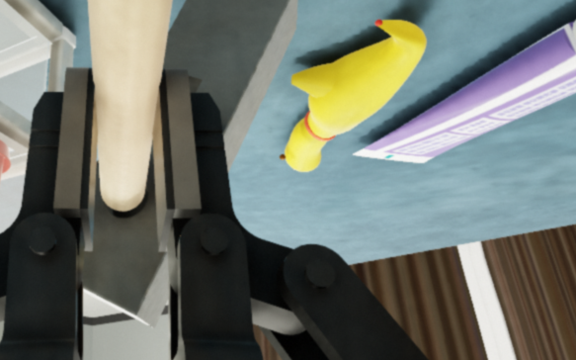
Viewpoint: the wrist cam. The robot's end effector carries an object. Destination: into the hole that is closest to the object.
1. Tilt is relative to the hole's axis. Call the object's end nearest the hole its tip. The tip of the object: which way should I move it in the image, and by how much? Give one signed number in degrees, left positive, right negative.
-15°
